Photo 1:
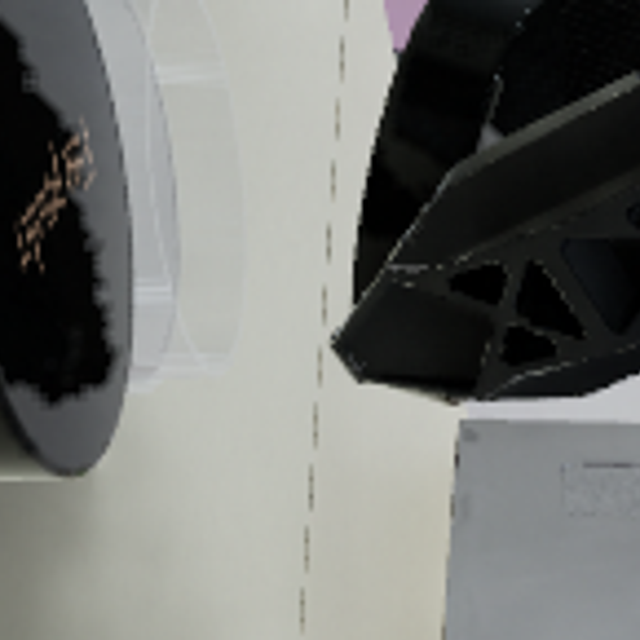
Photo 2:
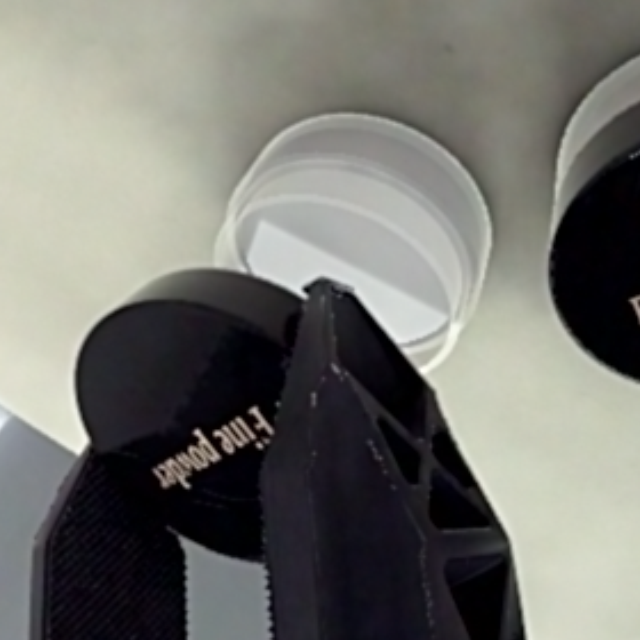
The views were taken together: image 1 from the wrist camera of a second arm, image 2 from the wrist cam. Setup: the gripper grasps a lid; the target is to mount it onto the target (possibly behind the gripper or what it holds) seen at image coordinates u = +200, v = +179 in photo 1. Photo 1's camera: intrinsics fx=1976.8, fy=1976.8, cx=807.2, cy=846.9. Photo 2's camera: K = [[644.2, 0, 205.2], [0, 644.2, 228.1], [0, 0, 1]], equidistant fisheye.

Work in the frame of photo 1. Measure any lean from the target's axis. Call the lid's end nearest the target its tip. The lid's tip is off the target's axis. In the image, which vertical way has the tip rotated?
Up
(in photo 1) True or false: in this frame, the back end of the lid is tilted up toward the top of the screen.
False
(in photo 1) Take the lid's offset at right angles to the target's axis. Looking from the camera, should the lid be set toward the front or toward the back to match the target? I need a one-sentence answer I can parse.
It should be set toward the front.
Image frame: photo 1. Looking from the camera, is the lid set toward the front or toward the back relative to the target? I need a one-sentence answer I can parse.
It is set toward the back.
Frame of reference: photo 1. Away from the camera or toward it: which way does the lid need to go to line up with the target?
toward
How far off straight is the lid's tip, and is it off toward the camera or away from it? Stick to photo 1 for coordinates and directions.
6.5°, away from the camera
